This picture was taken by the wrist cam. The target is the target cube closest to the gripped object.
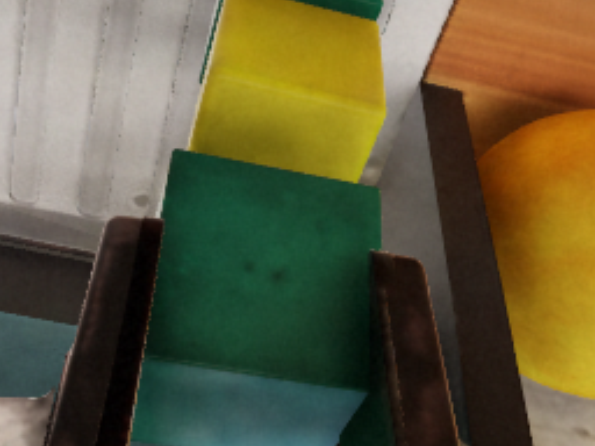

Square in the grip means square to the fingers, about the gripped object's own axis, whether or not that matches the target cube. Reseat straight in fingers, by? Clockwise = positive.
-3.6°

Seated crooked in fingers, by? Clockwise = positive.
+3.6°

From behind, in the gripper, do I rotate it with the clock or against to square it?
against

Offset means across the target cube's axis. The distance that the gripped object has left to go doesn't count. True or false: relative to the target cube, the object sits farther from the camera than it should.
False

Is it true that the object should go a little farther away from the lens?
Yes

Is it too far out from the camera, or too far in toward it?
Too far in toward the camera, 2.3 mm.

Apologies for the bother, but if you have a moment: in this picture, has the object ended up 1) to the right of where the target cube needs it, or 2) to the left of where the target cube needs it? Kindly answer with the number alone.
2

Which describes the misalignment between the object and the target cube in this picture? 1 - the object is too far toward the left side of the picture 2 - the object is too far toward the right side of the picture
1

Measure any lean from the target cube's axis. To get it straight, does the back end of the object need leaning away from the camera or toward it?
Toward the camera

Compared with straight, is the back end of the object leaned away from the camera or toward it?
Away from the camera
